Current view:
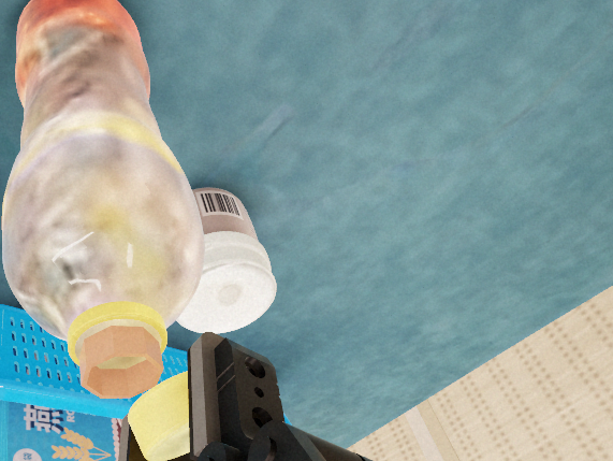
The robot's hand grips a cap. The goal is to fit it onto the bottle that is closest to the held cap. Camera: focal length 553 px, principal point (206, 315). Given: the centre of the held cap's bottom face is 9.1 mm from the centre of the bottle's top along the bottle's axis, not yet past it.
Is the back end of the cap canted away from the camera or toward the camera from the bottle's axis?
Away
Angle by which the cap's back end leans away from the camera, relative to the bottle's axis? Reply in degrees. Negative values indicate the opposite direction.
11
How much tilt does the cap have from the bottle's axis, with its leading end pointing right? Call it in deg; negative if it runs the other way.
-15
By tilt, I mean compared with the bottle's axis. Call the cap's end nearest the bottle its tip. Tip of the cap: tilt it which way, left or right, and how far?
15° to the right
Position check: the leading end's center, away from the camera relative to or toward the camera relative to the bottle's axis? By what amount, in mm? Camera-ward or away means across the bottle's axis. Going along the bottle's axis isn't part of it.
Toward, 0.6 mm
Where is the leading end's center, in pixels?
(174, 394)
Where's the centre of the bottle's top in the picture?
(122, 376)
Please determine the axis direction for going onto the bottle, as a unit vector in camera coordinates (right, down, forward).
[-0.20, -0.76, 0.62]
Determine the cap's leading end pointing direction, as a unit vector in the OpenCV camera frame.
[-0.45, -0.80, 0.41]
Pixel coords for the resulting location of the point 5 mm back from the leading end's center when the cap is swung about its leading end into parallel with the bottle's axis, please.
(177, 409)
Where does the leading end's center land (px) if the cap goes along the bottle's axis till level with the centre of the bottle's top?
(169, 367)
